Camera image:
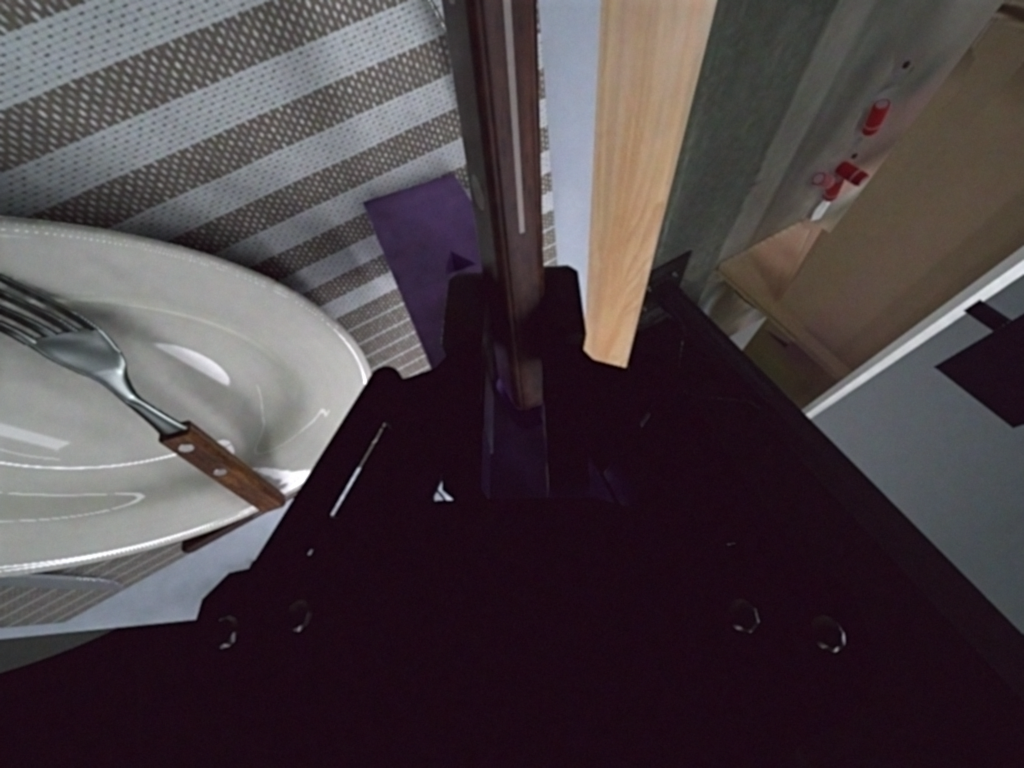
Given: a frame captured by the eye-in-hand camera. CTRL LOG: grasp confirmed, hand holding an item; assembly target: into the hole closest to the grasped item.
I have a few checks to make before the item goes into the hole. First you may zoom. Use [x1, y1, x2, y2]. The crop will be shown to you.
[380, 210, 660, 490]
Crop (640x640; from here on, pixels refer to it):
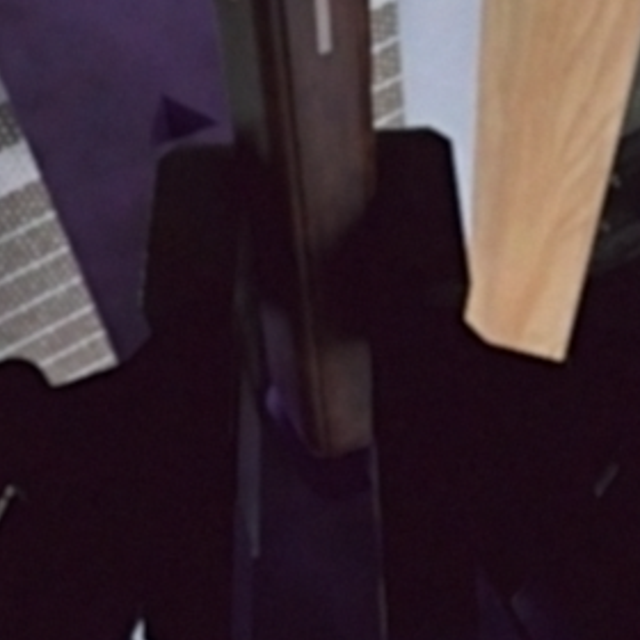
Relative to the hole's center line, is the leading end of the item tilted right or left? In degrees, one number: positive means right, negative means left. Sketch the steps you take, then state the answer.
Leading end at (326, 416)
30 mm back along its center line: (311, 238)
If it were straight, that would be at (319, 271)
The difference has a component of 8.1 px left
At about 10.08 px/mm, that's 8.1 / 10.08 = 0.8 mm
Its tail end leans asin(0.8 / 30) = 2° that way, so its leading end points right
Answer: 2
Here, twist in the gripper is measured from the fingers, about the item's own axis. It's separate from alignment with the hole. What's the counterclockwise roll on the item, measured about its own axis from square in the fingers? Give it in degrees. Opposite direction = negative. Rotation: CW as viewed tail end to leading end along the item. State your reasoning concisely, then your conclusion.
Across its leading end, its midline runs from (295, 428) to (356, 404)
Square in the fingers, that would run from (292, 417) to (360, 415)
So it's rolled about 24° counterclockwise
Answer: 24
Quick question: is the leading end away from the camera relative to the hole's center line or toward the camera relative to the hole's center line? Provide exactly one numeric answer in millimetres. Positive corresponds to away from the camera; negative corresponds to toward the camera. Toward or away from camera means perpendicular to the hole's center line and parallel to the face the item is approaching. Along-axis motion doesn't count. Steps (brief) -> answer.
Leading end at (326, 416), hole at (339, 423)
Gap along the axis ≈ 2.5 mm
Pushed straight in, it lands at (326, 425)
Its miss has a component of 2.2 px toward the camera
Scale that way ≈ 6.85 px/mm
Offset = 2.2 / 6.85 = 0.3 mm
Answer: -0.3
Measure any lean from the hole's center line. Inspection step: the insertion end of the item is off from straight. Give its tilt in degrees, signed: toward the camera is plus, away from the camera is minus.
8°
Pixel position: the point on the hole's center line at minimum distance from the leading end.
(338, 414)
